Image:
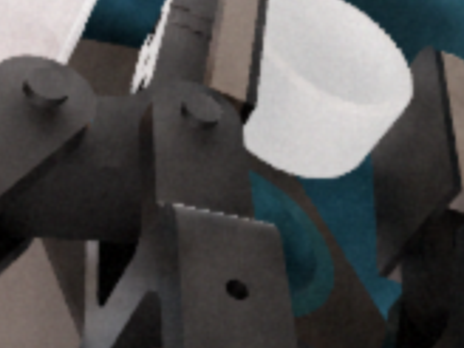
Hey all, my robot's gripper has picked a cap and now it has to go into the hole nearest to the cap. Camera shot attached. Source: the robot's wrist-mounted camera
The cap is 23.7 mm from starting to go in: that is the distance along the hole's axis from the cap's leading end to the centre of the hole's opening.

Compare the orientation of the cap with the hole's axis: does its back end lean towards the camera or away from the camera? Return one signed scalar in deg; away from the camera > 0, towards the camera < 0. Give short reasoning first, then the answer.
Leading end at (287, 116)
10 mm back along its center line: (313, 77)
If it were straight, that would be at (316, 74)
The difference has a component of 3.9 px towards the camera
At about 2.35 px/mm, that's 3.9 / 2.35 = 1.7 mm
Its back end leans asin(1.7 / 10) = 10° that way, so its leading end points away from the camera
So: -10
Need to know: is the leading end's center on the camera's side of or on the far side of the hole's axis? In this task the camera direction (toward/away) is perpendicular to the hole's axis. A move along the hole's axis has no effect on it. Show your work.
Leading end at (287, 116), hole at (238, 230)
Gap along the axis ≈ 23.7 mm
Pushed straight in, it lands at (224, 208)
Its miss has a component of 9.5 px away from the camera
Scale that way ≈ 2.99 px/mm
Offset = 9.5 / 2.99 = 3.2 mm
So: Far side
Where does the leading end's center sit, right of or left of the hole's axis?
Left
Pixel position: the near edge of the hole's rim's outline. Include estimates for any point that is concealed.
(207, 276)
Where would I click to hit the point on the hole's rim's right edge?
(312, 280)
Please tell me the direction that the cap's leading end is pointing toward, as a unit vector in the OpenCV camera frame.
[-0.50, 0.66, 0.56]
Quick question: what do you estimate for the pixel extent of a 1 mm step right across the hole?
5.4
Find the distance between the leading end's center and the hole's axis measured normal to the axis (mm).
5.5 mm
